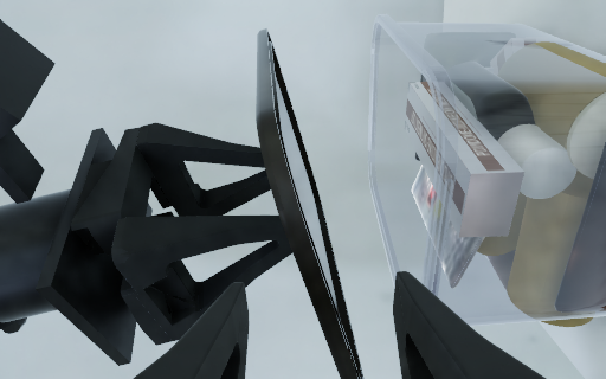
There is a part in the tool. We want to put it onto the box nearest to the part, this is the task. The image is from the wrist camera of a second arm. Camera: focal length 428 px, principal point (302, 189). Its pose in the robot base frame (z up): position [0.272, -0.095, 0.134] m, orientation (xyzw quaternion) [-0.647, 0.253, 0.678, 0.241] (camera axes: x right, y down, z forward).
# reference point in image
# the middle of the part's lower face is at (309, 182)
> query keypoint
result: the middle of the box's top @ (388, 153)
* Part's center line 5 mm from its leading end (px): (300, 185)
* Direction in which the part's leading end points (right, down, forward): [0.96, -0.28, -0.06]
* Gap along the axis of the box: 44.2 mm
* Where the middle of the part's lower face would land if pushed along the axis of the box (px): (397, 180)
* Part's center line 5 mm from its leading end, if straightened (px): (299, 183)
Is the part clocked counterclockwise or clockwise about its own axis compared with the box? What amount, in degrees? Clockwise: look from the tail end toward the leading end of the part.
Clockwise, 1 deg
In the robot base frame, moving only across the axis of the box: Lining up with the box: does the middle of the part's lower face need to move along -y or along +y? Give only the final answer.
+y
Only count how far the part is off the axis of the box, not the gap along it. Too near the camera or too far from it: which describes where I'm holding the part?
Too near the camera.
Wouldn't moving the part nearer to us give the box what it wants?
No
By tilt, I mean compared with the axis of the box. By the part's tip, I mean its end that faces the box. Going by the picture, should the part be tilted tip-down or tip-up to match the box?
tip-down
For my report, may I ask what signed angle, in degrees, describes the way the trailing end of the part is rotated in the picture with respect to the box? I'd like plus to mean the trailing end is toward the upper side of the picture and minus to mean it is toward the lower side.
-14°
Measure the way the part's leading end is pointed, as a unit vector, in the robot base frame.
[0.18, 0.17, -0.97]
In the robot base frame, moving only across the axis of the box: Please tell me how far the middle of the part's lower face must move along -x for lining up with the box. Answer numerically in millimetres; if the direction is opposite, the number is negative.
8.5
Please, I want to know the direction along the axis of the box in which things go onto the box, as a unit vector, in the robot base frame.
[0.00, 0.00, -1.00]
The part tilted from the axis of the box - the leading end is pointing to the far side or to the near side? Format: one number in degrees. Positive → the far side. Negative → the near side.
-1
